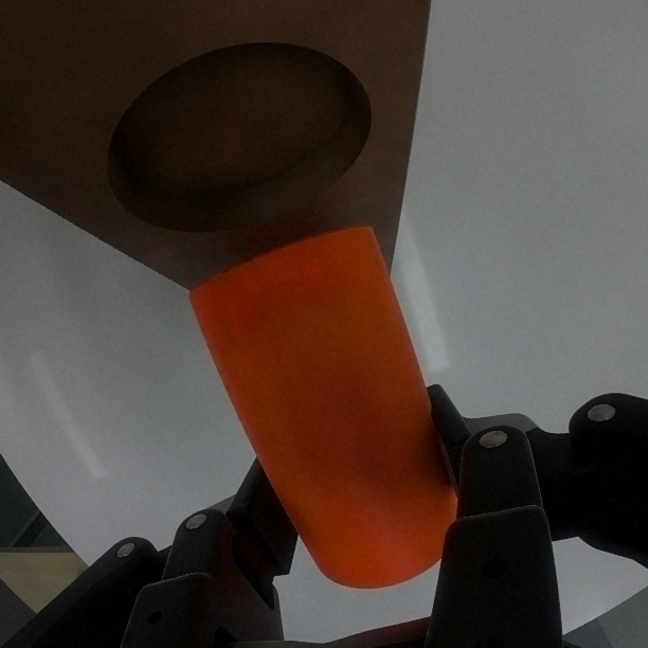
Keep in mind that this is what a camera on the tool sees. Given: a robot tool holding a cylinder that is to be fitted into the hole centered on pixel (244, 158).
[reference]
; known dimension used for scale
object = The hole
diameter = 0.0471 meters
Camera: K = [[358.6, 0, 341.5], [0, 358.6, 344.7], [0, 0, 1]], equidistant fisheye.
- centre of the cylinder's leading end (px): (279, 260)
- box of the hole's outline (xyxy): [107, 43, 371, 232]
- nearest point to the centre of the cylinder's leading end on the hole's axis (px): (255, 196)
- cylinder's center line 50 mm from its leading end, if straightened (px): (351, 469)
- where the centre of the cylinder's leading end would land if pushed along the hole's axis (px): (269, 229)
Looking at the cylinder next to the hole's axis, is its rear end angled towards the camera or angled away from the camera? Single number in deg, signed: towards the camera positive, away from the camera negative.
-18.0
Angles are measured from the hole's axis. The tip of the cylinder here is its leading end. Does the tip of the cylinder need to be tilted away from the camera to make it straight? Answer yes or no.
yes
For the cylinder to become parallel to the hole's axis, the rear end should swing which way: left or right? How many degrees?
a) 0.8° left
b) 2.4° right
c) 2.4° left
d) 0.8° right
c
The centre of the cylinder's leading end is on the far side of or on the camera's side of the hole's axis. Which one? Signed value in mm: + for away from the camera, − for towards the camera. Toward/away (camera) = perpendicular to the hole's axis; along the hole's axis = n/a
28.0
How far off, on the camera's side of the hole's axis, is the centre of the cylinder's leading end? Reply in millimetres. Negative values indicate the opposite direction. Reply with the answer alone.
-28.0
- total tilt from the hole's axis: 18.1°
